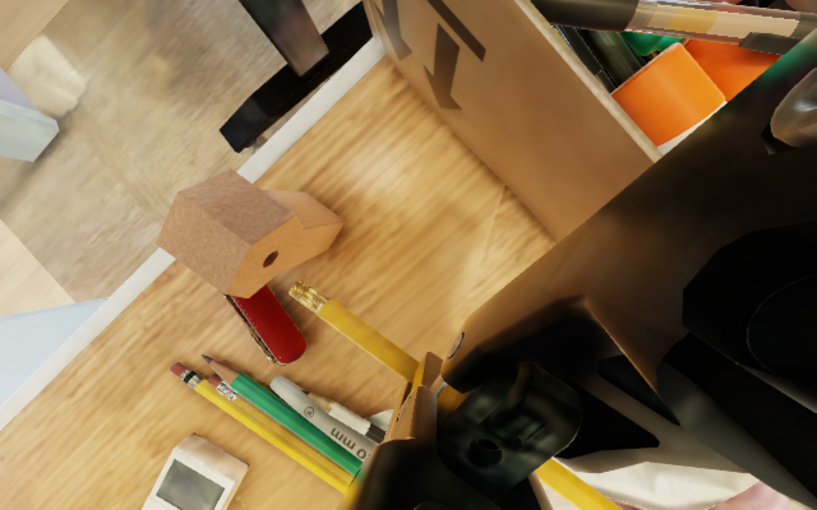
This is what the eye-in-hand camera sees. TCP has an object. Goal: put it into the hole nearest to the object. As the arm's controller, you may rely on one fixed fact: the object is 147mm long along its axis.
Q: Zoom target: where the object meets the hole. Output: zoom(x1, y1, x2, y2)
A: zoom(210, 190, 400, 380)
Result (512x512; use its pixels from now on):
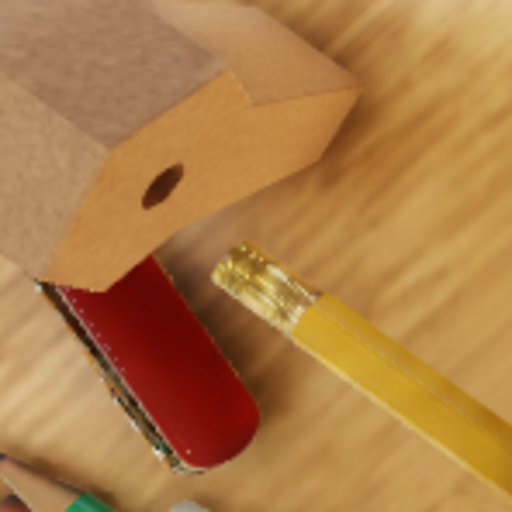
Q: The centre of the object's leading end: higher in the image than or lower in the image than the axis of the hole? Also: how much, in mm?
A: 2.6 mm lower
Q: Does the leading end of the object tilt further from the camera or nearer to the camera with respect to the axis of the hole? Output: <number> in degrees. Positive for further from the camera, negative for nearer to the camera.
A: 8
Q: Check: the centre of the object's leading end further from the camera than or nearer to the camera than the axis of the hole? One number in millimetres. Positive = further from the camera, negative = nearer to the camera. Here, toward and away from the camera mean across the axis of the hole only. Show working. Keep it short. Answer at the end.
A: Leading end at [232, 260], hole at [163, 186]
Gap along the axis ≈ 16.1 mm
Pushed straight in, it lands at [136, 191]
Its miss has a component of 17.0 px nearer to the camera
Scale that way ≈ 2.69 px/mm
Offset = 17.0 / 2.69 = 6.3 mm
Final answer: -6.3
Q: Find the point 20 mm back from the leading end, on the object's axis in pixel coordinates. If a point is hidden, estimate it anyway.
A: [349, 345]
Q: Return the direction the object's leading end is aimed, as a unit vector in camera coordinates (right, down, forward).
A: [-0.82, -0.55, 0.15]
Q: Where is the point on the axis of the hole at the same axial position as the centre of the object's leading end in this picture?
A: [253, 251]
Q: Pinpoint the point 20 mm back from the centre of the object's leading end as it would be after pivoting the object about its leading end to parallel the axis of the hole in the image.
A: [352, 346]
